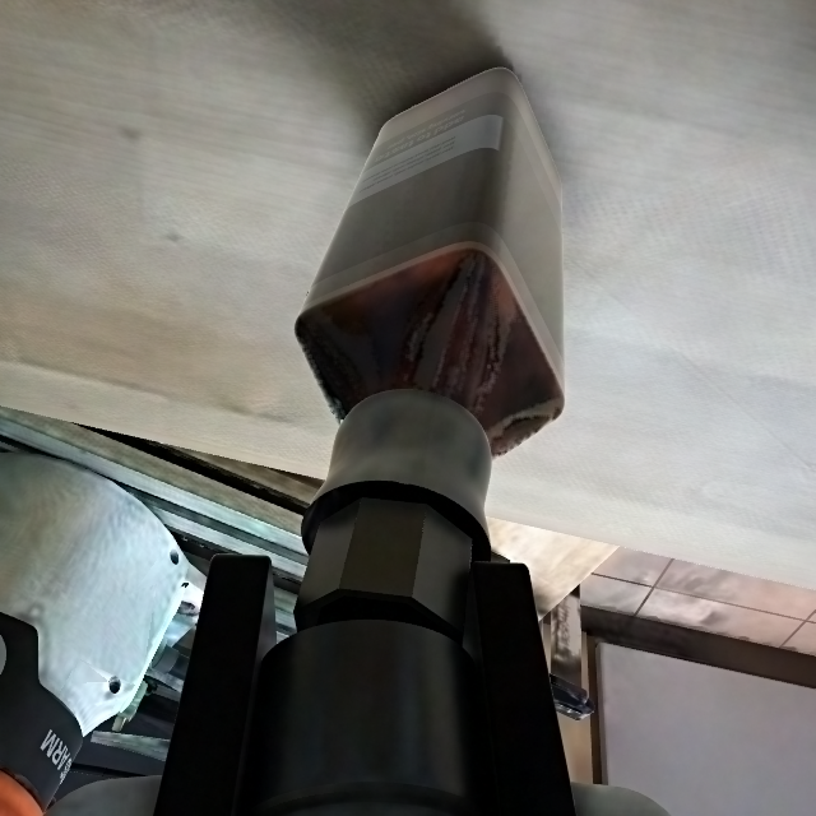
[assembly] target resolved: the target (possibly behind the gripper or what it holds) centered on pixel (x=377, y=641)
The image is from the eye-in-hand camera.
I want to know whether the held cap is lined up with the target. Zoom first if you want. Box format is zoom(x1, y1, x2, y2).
zoom(180, 506, 490, 816)
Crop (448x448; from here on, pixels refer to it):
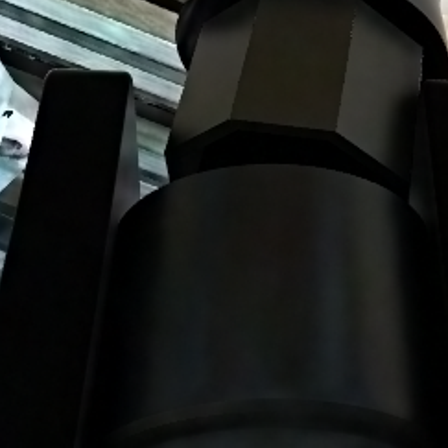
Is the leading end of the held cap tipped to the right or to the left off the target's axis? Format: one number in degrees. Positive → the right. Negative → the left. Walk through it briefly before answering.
Leading end at [273, 252]
10 mm back along its center line: [270, 373]
If it were straight, that would be at [249, 372]
The difference has a component of 21.5 px to the right
At about 12.95 px/mm, that's 21.5 / 12.95 = 1.7 mm
Its rear end leans asin(1.7 / 10) = 10° that way, so its leading end points to the left
=> -10
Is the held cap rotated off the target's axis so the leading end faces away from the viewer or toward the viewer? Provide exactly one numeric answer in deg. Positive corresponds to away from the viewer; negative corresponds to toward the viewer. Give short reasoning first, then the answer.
Leading end at [273, 252]
10 mm back along its center line: [270, 373]
If it were straight, that would be at [249, 372]
The difference has a component of 1.2 px toward the viewer
At about 5.41 px/mm, that's 1.2 / 5.41 = 0.2 mm
Its rear end leans asin(0.2 / 10) = 1° that way, so its leading end points away from the viewer
=> 1
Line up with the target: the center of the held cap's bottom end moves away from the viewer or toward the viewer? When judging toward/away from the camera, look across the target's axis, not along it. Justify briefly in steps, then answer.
Leading end at [273, 252], target at [285, 195]
Gap along the axis ≈ 4.1 mm
Pushed straight on, it lands at [282, 209]
Its miss has a component of 13.8 px away from the viewer
Scale that way ≈ 6.08 px/mm
Offset = 13.8 / 6.08 = 2.3 mm
=> toward
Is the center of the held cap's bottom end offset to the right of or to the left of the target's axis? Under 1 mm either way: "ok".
ok
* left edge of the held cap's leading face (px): [112, 244]
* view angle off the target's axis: 60°
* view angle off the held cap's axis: 62°
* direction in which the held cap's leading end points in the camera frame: [-0.02, -0.66, 0.75]
